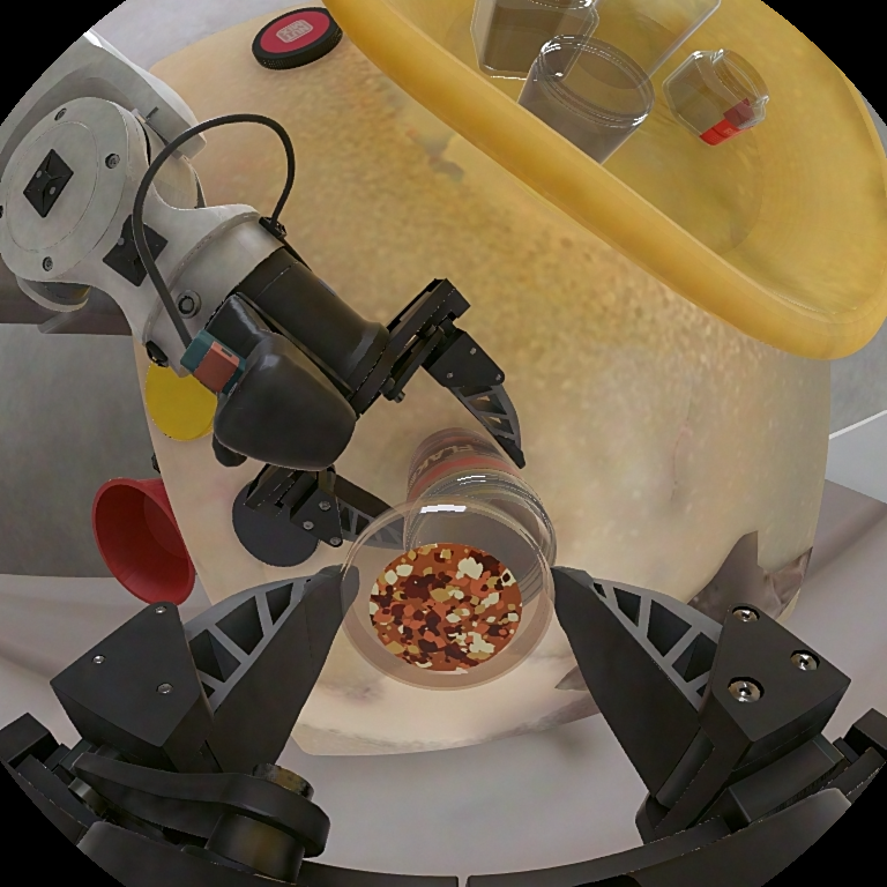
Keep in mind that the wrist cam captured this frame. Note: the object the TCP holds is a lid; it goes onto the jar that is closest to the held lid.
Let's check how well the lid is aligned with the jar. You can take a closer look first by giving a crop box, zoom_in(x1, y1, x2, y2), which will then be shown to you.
zoom_in(200, 250, 660, 710)
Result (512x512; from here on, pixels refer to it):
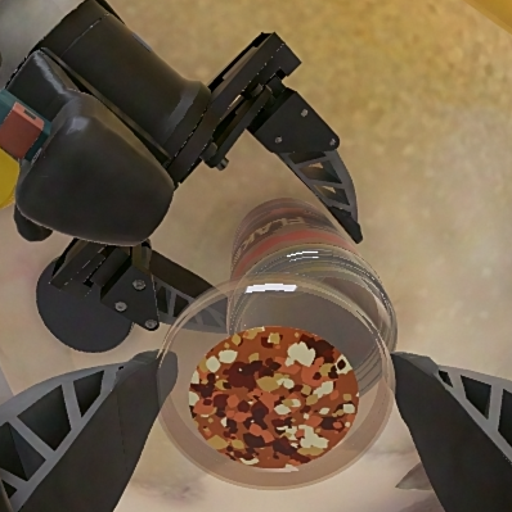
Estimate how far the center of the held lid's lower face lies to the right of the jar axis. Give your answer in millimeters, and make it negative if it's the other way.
-15.8
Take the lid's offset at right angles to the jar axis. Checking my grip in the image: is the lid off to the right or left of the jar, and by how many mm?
Left, 15.8 mm
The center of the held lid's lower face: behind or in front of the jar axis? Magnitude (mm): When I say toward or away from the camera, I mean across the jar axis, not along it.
In front, 7.9 mm
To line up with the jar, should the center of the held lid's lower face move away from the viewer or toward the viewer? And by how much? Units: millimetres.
Away, 7.9 mm
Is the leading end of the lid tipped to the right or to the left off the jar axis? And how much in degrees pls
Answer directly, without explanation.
Right, 2 degrees
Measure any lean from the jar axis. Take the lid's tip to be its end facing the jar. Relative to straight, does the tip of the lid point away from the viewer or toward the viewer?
away
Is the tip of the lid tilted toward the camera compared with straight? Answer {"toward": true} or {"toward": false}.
{"toward": false}
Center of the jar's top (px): (318, 349)
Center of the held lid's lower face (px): (273, 382)
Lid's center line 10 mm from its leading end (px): (273, 400)
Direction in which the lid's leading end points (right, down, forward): [0.00, -0.09, 1.00]
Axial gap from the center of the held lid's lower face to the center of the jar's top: 24.9 mm
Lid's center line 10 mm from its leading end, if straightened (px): (276, 404)
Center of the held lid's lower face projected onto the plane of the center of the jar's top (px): (268, 340)
